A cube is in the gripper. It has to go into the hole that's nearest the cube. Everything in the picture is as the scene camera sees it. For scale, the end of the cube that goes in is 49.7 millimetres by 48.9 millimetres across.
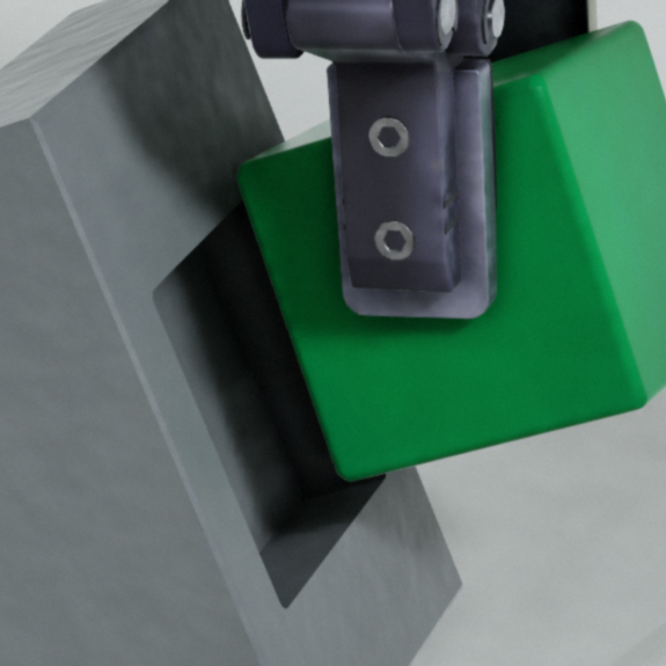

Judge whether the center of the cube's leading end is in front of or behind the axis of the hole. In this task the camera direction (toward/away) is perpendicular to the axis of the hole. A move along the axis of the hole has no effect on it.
Behind
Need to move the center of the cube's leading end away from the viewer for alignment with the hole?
No
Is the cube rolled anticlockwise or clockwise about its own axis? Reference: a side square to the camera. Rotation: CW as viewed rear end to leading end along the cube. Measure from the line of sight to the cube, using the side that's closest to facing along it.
Anticlockwise
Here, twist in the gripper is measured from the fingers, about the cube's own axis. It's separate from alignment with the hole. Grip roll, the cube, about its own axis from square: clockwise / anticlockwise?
Clockwise
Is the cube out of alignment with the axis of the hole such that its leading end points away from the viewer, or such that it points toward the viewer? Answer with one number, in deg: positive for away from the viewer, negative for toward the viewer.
1
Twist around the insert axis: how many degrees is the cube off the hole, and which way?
8°, clockwise
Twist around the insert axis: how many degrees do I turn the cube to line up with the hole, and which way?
8°, counterclockwise
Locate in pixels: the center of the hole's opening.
x=275, y=388
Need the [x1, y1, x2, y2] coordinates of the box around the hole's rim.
[150, 174, 387, 614]
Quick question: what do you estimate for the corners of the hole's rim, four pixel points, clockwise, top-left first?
x=266, y=174, x=387, y=474, x=284, y=614, x=150, y=293
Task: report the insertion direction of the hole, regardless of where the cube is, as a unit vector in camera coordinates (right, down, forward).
[-0.86, 0.21, 0.47]
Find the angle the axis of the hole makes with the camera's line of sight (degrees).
65 deg
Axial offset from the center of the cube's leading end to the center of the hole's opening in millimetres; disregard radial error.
6 mm
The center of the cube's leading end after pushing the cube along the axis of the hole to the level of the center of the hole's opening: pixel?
x=312, y=300
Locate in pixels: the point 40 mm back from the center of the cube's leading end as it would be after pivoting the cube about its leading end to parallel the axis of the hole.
x=584, y=222
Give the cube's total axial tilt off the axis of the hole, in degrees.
1 deg
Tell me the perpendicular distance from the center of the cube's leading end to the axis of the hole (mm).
24 mm
